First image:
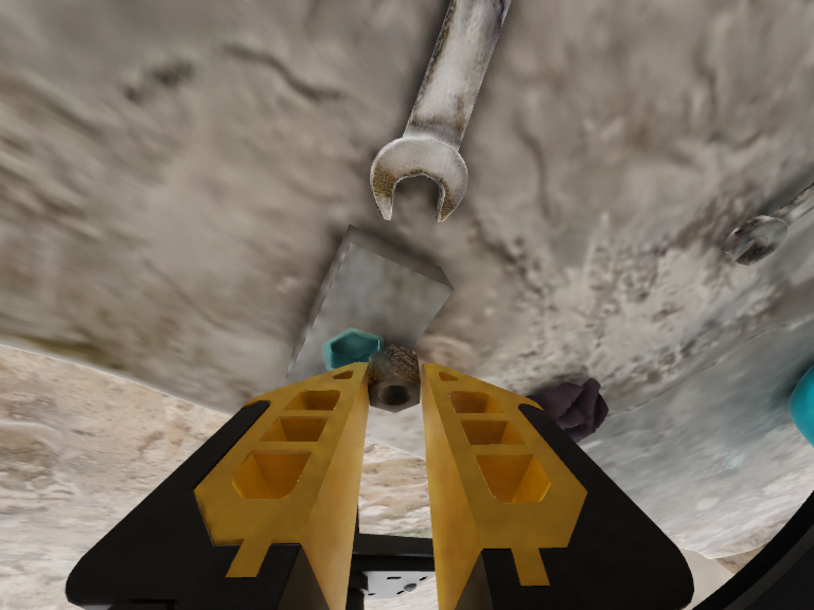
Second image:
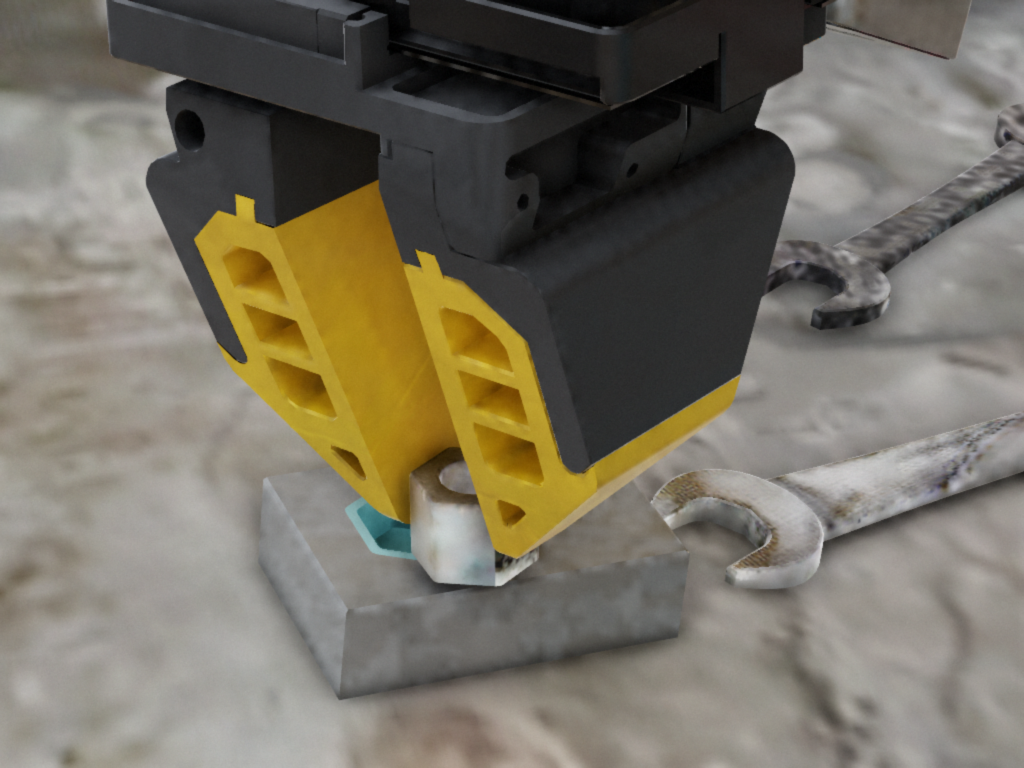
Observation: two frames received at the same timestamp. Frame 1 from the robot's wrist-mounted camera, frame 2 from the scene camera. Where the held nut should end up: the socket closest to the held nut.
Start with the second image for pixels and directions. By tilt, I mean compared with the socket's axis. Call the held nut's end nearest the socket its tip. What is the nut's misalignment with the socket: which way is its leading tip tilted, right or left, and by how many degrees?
Right, 5.7 degrees

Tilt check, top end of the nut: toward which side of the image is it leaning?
Left

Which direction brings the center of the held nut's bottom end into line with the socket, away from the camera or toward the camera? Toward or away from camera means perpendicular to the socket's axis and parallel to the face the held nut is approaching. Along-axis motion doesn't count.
away

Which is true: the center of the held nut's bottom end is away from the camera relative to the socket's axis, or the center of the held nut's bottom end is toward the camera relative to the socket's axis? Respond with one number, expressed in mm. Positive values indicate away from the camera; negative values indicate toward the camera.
-12

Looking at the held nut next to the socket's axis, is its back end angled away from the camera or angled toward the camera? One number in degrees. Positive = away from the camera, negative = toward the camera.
+3.2

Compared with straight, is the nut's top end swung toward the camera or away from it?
The top end is swung away from the camera.
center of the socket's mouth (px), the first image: (354, 354)
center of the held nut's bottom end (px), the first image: (393, 364)
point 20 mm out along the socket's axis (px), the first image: (355, 399)
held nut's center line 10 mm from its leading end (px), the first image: (394, 386)
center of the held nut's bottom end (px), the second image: (474, 554)
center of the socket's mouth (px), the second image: (422, 520)
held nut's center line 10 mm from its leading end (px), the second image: (474, 498)
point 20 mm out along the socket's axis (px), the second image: (432, 413)
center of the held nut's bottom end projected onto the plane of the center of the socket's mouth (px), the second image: (473, 569)
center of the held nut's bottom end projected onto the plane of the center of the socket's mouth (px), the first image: (392, 358)

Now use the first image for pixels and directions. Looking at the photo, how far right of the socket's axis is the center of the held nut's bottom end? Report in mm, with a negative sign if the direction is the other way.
+14

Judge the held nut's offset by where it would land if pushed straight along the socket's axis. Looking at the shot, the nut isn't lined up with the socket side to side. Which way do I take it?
Left
